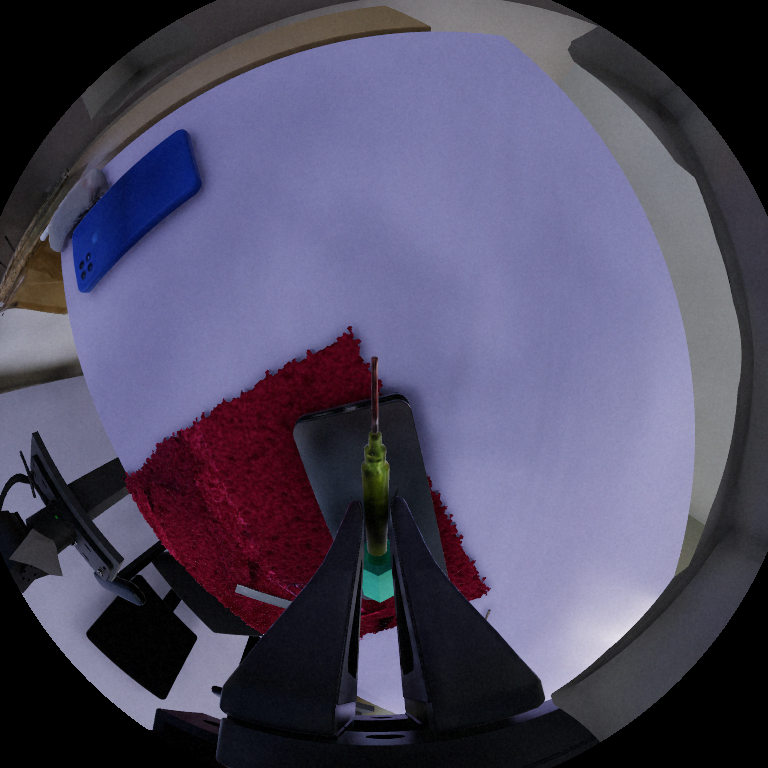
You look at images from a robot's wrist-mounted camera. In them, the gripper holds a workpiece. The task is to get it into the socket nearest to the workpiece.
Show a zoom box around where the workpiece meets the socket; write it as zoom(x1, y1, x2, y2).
zoom(320, 480, 430, 590)
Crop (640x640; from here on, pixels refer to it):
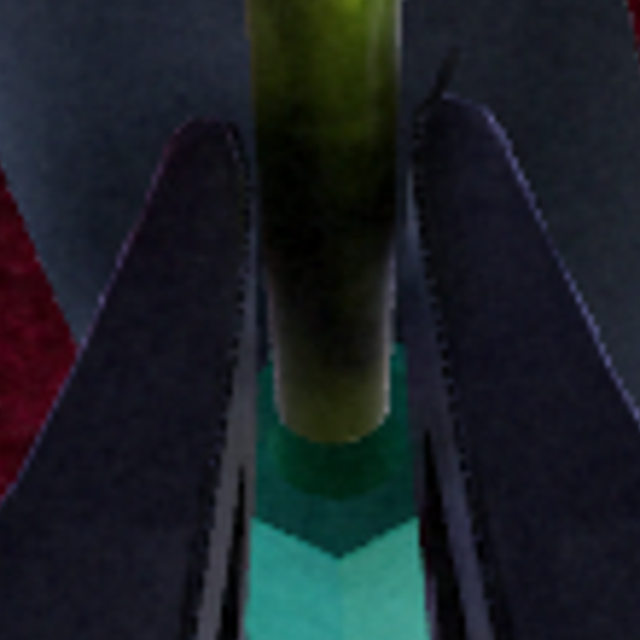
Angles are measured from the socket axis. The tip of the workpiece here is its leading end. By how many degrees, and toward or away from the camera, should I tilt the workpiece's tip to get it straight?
6.1 degrees, away from the camera.
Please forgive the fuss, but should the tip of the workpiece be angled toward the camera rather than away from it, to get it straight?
No
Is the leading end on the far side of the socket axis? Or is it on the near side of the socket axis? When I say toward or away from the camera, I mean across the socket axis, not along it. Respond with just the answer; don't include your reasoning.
near side
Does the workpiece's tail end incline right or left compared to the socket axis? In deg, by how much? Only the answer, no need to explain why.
1.2 degrees right
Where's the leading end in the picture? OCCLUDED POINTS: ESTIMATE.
[332, 403]
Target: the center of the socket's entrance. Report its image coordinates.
[336, 443]
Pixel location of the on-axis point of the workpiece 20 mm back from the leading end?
[328, 236]
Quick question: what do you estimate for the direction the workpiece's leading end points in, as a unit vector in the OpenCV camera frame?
[0.00, 0.91, 0.41]
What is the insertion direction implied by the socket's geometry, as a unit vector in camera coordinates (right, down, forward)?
[0.01, 0.86, 0.50]
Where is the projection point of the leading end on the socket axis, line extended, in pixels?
[331, 376]
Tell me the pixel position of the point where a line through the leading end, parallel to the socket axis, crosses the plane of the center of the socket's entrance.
[337, 468]
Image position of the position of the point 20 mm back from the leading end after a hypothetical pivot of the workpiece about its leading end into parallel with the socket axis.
[323, 263]
